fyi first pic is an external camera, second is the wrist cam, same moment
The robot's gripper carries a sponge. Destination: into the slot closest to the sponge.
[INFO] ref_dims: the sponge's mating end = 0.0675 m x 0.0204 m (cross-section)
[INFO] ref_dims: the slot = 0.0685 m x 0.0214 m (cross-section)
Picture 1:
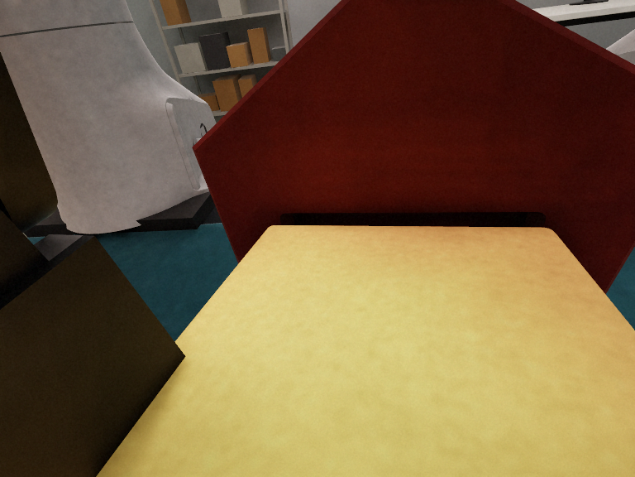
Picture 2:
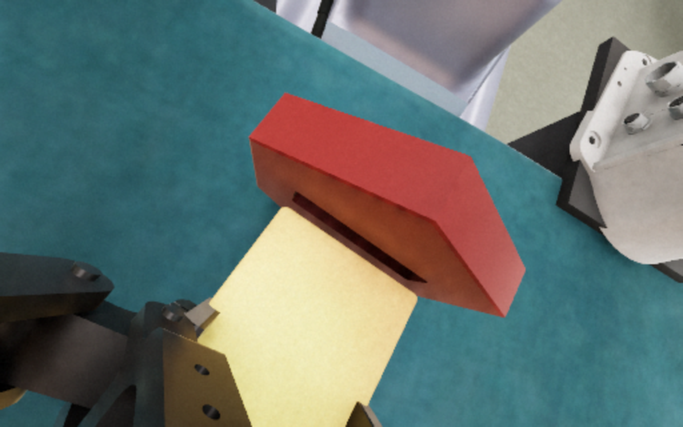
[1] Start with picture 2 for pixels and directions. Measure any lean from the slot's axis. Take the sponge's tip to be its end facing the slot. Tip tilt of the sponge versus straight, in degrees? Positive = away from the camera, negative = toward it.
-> +7°

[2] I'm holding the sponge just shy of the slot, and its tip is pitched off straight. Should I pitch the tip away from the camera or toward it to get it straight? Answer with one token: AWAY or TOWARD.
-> TOWARD

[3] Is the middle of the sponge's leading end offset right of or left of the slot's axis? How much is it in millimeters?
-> left, 0.6 mm

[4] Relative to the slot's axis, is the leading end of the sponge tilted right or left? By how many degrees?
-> left, 2°

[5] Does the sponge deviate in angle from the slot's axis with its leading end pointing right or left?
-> left

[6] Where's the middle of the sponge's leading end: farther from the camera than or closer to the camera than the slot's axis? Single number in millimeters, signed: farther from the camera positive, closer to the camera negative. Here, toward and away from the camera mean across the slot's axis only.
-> -2.1

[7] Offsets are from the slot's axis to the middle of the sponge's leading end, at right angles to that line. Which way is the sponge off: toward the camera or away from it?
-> Toward the camera, 2.1 mm.
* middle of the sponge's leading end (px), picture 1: [393, 257]
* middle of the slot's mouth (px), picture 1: [397, 244]
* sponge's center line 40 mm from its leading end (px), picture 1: [387, 403]
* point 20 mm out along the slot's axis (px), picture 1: [396, 296]
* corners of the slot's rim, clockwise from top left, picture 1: [278, 213], [548, 211], [525, 277], [292, 267]
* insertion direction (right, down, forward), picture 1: [0.22, -0.60, 0.77]
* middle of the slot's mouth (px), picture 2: [357, 240]
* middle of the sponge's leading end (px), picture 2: [346, 254]
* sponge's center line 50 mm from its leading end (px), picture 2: [280, 367]
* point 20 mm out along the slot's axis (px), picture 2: [333, 278]
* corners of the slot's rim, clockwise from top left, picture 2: [295, 190], [429, 283], [407, 280], [291, 200]
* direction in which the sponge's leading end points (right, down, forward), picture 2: [0.49, -0.78, 0.38]
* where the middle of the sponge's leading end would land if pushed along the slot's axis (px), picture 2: [356, 238]
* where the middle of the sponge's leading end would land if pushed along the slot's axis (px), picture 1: [394, 238]
